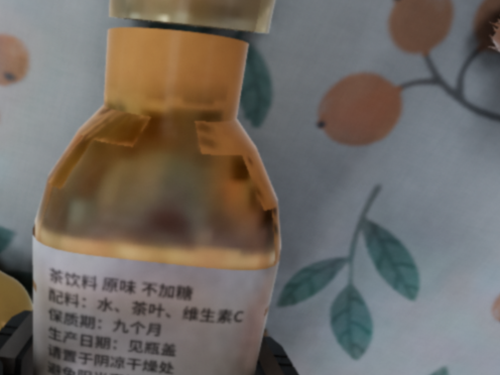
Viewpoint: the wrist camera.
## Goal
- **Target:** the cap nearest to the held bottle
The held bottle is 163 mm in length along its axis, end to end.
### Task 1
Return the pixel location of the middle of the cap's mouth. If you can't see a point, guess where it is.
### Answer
(187, 25)
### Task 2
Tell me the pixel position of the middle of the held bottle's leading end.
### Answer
(177, 38)
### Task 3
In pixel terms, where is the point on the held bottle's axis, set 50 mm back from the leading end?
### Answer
(158, 220)
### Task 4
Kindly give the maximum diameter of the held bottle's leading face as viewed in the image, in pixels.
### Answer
141 px
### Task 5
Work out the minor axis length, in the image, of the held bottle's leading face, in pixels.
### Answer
13 px
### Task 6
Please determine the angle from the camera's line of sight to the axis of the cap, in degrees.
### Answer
89 degrees
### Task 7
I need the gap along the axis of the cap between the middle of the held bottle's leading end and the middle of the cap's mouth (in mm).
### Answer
3.3 mm
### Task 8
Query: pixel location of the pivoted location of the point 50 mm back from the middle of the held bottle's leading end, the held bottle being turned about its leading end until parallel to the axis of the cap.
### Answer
(158, 212)
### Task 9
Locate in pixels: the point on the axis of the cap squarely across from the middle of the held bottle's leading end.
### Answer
(186, 39)
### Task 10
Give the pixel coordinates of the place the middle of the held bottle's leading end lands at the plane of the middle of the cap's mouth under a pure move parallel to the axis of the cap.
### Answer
(179, 24)
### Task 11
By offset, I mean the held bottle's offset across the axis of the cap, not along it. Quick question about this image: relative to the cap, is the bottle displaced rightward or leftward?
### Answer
It's displaced leftward.
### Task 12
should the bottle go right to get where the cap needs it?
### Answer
yes
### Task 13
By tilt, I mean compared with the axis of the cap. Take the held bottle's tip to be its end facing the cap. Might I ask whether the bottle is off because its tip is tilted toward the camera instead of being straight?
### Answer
No
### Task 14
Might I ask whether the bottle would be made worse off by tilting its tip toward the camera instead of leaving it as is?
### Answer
No
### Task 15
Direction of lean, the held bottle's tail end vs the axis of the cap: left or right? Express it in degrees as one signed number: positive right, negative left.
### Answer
0
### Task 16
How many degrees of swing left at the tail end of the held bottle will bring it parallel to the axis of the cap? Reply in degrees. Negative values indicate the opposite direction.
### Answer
0
